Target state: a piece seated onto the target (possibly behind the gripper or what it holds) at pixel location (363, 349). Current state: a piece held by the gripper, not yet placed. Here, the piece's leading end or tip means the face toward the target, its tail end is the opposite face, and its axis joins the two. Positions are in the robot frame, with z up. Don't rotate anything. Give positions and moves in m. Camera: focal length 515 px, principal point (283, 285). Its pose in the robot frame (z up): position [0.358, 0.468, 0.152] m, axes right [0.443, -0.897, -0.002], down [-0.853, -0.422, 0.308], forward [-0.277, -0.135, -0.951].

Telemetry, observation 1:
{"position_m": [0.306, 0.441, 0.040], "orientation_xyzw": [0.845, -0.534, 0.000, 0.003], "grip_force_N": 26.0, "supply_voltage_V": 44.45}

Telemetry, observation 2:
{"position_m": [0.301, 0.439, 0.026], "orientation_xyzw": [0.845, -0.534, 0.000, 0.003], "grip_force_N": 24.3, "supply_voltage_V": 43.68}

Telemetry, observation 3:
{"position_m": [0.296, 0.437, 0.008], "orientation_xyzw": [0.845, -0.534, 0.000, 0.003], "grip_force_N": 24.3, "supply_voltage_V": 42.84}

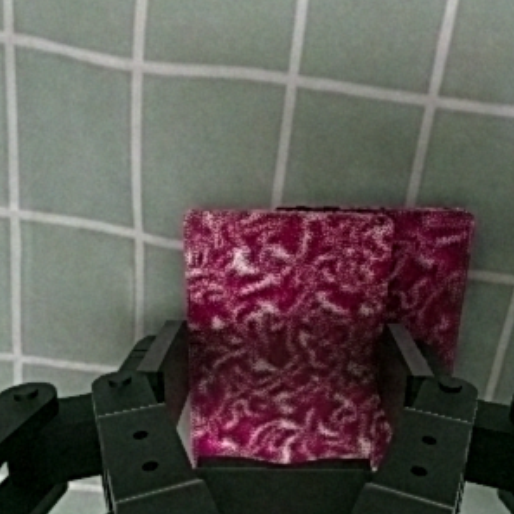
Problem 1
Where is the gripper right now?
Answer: [0.296, 0.437, 0.008]
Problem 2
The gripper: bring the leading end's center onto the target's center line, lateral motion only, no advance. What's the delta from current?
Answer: [0.011, -0.023, 0.000]
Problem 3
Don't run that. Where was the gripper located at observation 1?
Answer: [0.306, 0.441, 0.040]
